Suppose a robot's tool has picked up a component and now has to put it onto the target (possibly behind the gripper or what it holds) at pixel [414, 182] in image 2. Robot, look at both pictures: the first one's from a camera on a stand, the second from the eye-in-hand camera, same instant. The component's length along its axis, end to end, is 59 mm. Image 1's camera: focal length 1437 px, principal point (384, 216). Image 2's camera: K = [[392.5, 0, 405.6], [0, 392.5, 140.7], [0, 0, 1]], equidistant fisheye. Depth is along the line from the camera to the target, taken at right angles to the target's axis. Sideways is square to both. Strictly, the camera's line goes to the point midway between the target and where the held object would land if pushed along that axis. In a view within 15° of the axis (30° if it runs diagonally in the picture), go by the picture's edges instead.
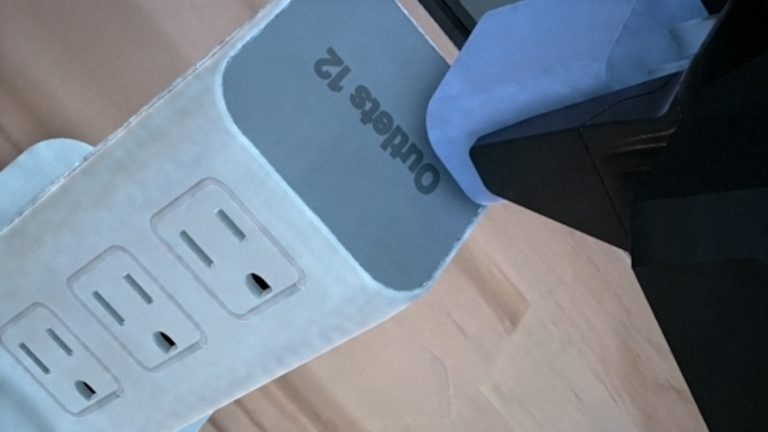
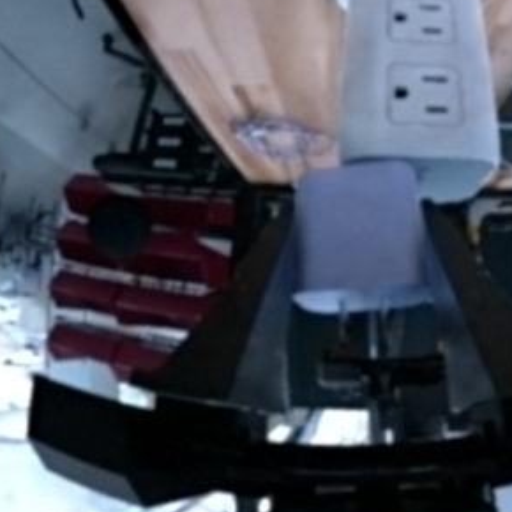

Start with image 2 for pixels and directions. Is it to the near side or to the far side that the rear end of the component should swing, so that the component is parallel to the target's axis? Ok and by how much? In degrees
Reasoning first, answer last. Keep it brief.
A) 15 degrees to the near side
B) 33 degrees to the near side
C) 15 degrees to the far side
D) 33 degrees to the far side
If it were straight, the component would be seen about 73° from end-on
It's seen about 58° from end-on
Its rear end leans 73 - 58 = 15° to the near side, so its leading end points to the far side
=> C
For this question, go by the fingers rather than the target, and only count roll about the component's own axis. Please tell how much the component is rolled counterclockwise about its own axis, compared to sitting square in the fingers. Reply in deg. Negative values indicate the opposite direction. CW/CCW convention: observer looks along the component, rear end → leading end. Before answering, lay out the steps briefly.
Across its leading end, its midline runs from (302, 190) to (414, 178)
Square in the fingers, that would run from (300, 186) to (414, 182)
So it's rolled about 7° counterclockwise
=> 7
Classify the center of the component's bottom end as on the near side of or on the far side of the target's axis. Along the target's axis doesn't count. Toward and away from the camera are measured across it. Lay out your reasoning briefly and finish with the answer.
Image 2: leading end at (357, 184), target at (414, 182)
Image 1: leading end at (489, 106), target at (375, 122)
Let g be the gap along the axis, d the offset away from image 2's camera, and s the offset to the right in image 2
s ≈ -21.9 mm
In image 2 it looks 0.3 mm out along the axis: 0.95 g + 0.3 d + 0.02 s = 0.3
In image 1 it looks 10.6 mm across the axis (down is positive): -0.97 d + 0.23 s = 10.6
Solving: g = 5.9 mm, d = -16.1 mm
=> near side
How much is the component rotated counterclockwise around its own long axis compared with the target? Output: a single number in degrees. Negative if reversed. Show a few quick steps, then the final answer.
Across its leading end, its midline runs from (302, 190) to (414, 178)
Matched to the target, that would run from (300, 186) to (414, 182)
So it's rolled about 8° counterclockwise
=> 8
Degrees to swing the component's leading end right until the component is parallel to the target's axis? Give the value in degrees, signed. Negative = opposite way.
4
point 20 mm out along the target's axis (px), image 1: (439, 78)
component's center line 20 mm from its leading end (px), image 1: (567, 86)
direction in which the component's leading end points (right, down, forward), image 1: [-0.72, 0.14, 0.68]
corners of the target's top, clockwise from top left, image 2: (335, 153), (509, 157), (467, 201), (344, 200)
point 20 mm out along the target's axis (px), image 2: (415, 231)
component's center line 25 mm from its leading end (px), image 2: (360, 248)
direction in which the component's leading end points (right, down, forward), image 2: [-0.10, -0.79, 0.61]
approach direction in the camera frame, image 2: [-0.01, -0.92, 0.40]
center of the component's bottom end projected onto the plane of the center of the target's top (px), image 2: (357, 169)
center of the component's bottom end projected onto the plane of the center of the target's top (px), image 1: (471, 118)
